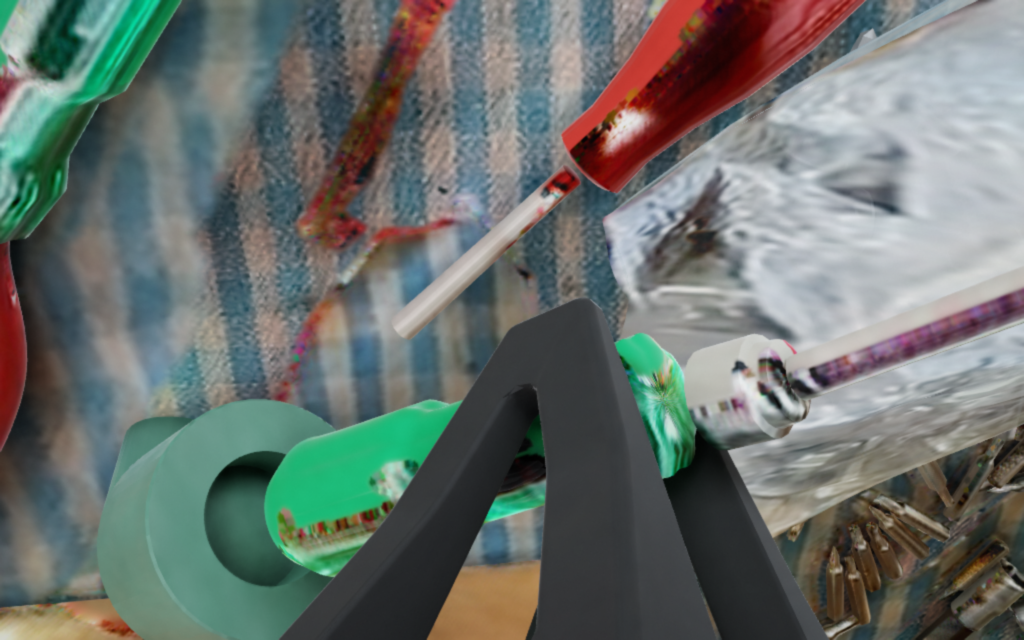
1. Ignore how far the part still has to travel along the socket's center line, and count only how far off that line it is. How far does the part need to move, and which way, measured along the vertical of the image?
2.1 mm toward the top
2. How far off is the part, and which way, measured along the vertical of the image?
2.1 mm toward the bottom
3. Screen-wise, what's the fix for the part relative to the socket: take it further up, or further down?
Take it further up on the screen.
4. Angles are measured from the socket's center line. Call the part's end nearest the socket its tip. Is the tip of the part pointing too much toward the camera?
Yes
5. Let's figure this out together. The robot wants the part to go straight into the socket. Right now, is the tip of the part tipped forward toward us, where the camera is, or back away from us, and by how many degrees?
Forward toward us, 12 degrees.
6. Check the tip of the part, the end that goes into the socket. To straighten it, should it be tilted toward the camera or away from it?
Away from it
